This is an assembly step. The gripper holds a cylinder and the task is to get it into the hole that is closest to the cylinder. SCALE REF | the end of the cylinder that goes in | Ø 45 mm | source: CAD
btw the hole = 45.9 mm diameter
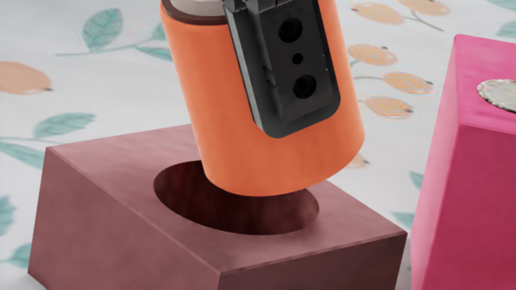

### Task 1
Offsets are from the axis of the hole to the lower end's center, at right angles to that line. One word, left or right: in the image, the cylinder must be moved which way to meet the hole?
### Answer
left
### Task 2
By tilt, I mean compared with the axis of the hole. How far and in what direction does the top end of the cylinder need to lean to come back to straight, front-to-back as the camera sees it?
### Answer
8° away from the camera
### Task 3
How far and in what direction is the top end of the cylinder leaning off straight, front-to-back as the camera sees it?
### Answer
8° toward the camera
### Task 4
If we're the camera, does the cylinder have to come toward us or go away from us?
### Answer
toward us
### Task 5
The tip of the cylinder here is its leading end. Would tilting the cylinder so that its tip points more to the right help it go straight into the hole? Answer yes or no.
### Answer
no
